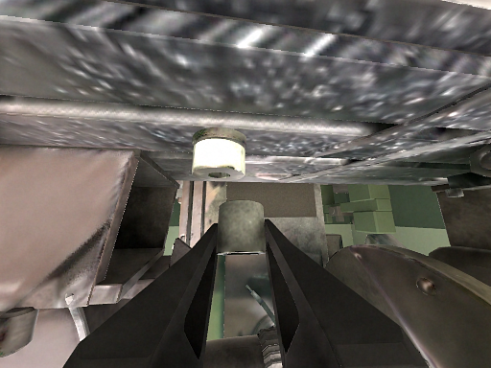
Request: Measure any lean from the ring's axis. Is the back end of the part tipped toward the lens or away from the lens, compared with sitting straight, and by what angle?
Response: Toward the lens, 15.2°
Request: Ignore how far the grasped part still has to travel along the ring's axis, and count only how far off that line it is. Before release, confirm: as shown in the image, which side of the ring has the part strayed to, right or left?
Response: Right
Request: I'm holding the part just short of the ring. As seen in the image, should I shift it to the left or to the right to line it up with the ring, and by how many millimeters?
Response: To the left, 17 mm
